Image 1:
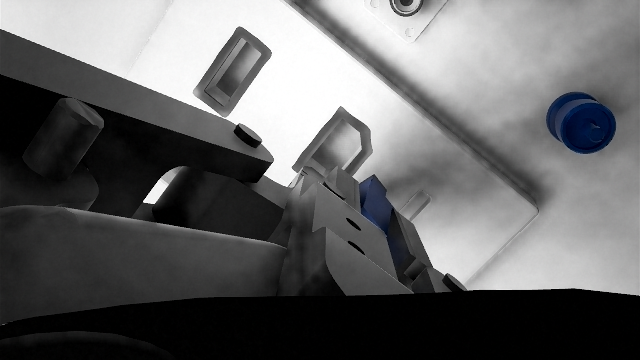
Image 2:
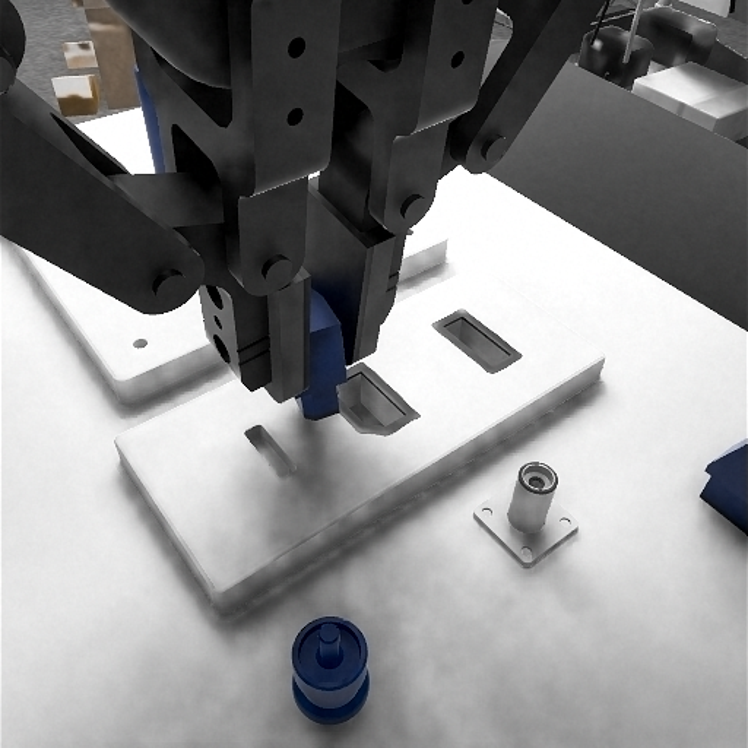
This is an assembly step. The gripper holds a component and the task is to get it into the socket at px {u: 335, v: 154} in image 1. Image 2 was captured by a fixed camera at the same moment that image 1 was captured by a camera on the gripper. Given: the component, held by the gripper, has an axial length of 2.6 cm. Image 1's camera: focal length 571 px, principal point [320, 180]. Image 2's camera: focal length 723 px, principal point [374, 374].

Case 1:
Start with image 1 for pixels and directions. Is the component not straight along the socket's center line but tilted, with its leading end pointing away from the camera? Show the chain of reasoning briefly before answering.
Leading end at [359, 199]
10 mm back along its center line: [354, 215]
If it were straight, that would be at [356, 212]
The difference has a component of 4.1 px away from the camera
At about 3.51 px/mm, that's 4.1 / 3.51 = 1.2 mm
Its back end leans asin(1.2 / 10) = 7° that way, so its leading end points toward the camera
Final answer: No
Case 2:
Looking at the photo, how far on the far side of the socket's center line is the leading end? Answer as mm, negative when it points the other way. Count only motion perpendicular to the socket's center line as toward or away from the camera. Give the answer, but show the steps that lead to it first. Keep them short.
Image 1: leading end at [359, 199], socket at [335, 154]
Image 2: leading end at [312, 396], socket at [366, 400]
Let g be the gap along the axis, d the offset away from image 1's camera, and s the offset to the right in image 1
s ≈ 10.9 mm
In image 1 it looks 8.4 mm out along the axis: 0.29 g + 0.95 d - 0.11 s = 8.4
In image 2 it looks 0.5 mm out along the axis: 0.68 g + 0.4 d - 0.61 s = 0.5
Solving: g = 5.6 mm, d = 8.4 mm
Final answer: 8.4
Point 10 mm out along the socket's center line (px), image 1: [330, 163]
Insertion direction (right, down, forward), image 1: [0.16, -0.30, 0.94]
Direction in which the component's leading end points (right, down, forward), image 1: [0.20, -0.40, 0.89]
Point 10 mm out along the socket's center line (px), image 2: [367, 371]
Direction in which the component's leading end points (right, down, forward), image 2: [0.07, 0.76, 0.65]
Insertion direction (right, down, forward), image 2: [-0.03, 0.71, 0.70]
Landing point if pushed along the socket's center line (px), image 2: [312, 412]
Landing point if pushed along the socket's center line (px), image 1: [361, 193]
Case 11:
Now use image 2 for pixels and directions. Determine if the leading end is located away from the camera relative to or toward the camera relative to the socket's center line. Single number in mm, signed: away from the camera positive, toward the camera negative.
-3.9
